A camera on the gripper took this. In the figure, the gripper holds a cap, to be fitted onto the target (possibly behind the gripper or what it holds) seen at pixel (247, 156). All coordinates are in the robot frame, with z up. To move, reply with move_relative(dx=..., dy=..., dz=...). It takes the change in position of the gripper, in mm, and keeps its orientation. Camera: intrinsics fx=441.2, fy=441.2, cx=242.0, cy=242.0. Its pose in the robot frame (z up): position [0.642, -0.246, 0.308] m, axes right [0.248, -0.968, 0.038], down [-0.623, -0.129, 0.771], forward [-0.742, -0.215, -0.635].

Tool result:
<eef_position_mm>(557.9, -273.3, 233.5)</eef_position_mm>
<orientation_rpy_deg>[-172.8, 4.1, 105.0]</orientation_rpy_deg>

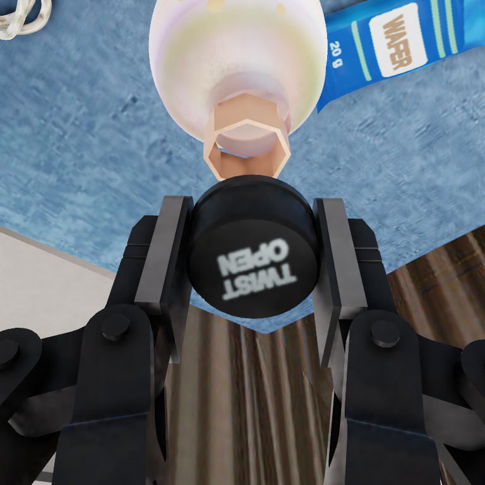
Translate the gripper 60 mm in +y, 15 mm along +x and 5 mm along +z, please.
move_relative(dx=15.0, dy=60.0, dz=5.0)
